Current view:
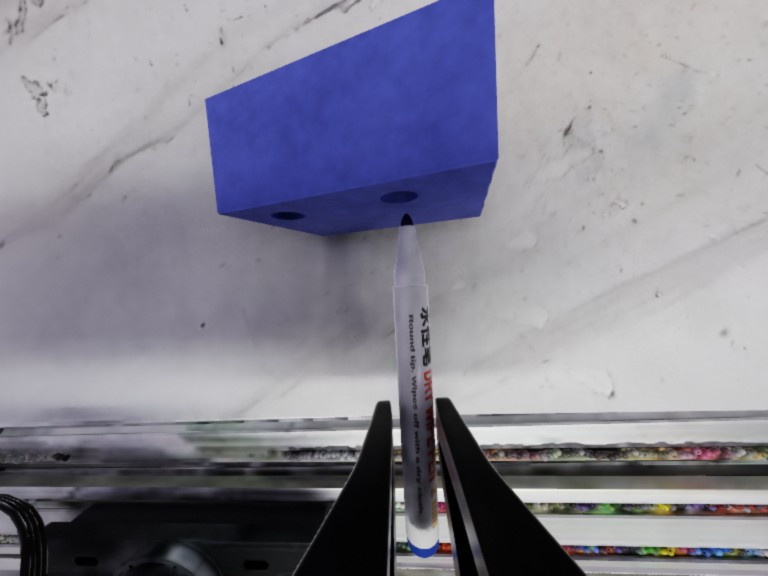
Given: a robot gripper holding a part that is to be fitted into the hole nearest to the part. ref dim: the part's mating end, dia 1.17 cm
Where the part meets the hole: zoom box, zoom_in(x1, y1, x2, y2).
zoom_in(320, 140, 510, 330)
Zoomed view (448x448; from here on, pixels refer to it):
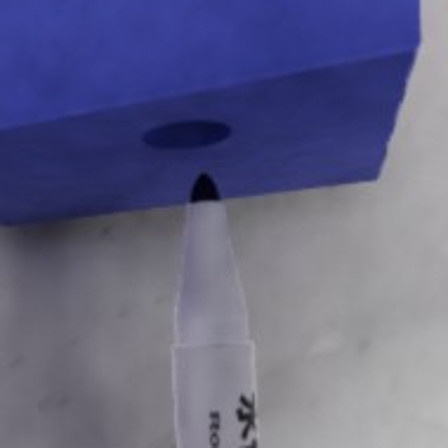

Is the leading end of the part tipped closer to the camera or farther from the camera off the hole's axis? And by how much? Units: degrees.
farther, 2 deg

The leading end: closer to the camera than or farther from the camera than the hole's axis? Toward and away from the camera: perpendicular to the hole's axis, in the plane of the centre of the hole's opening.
farther

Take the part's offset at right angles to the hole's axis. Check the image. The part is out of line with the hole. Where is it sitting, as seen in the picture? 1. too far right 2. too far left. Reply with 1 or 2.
1

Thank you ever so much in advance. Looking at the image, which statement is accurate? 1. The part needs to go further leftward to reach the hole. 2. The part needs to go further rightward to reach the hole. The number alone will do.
1
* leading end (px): (203, 172)
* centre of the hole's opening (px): (186, 136)
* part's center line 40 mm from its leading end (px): (216, 424)
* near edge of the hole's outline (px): (184, 121)
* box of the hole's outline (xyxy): [141, 120, 231, 149]
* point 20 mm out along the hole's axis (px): (194, 278)
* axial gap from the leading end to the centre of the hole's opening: 3 mm
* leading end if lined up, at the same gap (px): (187, 159)
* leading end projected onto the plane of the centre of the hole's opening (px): (202, 152)
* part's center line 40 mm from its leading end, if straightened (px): (217, 423)
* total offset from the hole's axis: 9 mm
